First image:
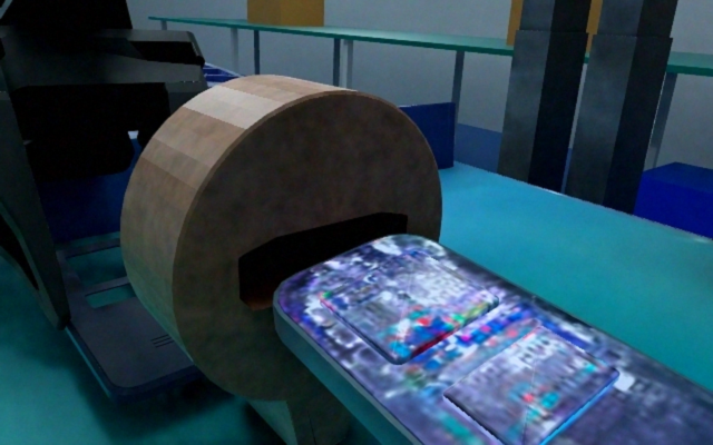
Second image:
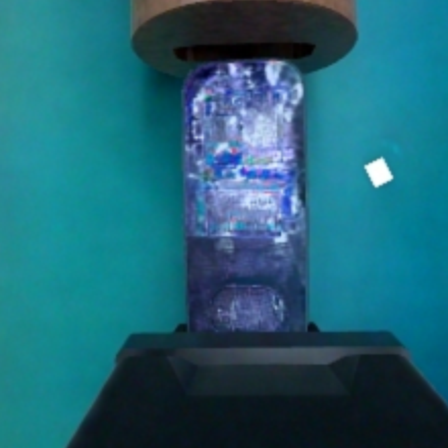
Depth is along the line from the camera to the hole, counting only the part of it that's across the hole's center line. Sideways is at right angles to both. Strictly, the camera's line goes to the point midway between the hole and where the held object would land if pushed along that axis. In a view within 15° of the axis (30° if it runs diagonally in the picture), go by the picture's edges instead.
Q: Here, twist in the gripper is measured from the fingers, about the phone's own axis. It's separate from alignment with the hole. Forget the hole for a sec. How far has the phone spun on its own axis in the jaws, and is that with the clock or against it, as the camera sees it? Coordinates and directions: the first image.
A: 9 degrees against the clock

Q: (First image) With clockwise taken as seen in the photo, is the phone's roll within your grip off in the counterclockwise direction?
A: Yes

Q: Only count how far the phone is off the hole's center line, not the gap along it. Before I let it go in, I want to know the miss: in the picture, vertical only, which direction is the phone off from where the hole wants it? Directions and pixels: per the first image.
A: Down

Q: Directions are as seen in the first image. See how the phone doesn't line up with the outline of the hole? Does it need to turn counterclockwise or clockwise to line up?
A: clockwise

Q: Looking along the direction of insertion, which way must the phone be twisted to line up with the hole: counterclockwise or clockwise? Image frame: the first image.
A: clockwise

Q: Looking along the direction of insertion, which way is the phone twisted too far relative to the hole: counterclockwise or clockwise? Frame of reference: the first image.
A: counterclockwise

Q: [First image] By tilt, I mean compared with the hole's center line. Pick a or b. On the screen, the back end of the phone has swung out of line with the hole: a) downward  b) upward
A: a

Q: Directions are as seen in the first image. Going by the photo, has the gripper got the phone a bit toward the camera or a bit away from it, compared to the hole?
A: A bit away from the camera, 1 mm.

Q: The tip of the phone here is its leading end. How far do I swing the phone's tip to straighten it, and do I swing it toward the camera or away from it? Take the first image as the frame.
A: 2°, away from the camera

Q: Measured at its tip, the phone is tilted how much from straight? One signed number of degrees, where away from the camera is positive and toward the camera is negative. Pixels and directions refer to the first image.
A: -2°

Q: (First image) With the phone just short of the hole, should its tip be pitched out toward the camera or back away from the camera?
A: Back away from the camera
